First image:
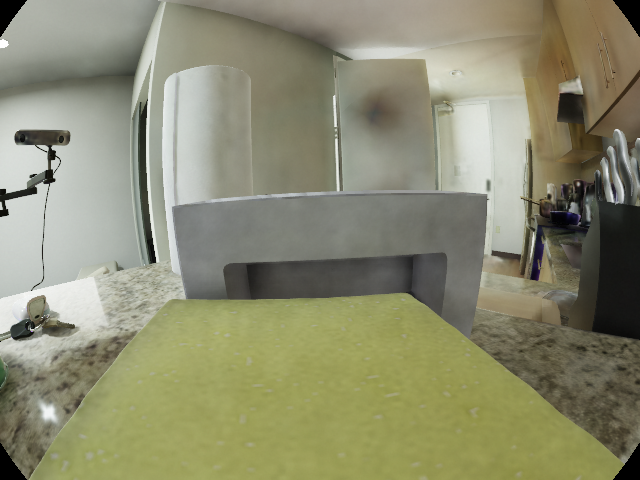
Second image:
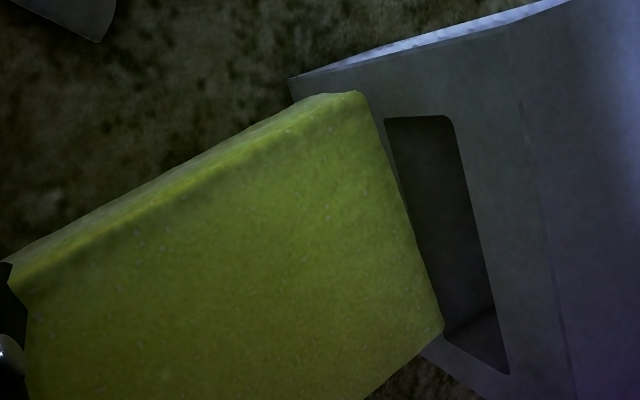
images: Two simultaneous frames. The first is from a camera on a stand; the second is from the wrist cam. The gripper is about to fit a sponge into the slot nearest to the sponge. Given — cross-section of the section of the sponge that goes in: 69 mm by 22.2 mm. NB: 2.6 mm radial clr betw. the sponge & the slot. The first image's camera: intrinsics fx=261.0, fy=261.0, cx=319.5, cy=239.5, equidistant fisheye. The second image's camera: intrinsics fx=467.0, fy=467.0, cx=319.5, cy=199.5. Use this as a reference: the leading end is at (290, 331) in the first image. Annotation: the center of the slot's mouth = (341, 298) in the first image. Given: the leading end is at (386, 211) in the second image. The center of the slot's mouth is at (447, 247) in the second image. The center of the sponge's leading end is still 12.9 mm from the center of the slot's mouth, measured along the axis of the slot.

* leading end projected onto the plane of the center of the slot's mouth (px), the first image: (292, 310)
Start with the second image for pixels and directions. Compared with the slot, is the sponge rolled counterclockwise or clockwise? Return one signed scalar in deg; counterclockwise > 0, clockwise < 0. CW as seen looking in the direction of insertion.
-3
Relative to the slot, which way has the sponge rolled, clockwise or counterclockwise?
clockwise
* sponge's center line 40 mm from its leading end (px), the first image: (310, 452)
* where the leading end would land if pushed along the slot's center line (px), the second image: (424, 192)
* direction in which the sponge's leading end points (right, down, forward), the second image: [0.79, -0.51, 0.34]
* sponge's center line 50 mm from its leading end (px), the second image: (218, 328)
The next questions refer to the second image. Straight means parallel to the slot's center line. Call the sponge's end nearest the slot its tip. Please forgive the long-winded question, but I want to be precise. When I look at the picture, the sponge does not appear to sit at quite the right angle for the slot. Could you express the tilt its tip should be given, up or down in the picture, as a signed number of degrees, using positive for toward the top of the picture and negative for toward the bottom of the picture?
-7°
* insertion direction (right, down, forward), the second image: [0.84, -0.40, 0.36]
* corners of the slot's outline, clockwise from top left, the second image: (382, 117), (450, 114), (513, 380), (444, 339)
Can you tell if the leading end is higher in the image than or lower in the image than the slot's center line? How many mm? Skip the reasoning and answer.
higher, 16 mm
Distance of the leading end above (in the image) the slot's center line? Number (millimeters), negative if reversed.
16
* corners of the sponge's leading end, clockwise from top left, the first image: (168, 296), (406, 288), (397, 350), (182, 361)
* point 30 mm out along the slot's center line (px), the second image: (356, 300)
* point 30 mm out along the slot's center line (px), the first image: (359, 354)
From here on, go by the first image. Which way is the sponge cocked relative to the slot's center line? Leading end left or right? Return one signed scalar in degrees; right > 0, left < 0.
-7
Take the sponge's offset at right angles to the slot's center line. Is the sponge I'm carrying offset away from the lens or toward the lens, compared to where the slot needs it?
It's offset away from the lens.
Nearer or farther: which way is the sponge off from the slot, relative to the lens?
Farther
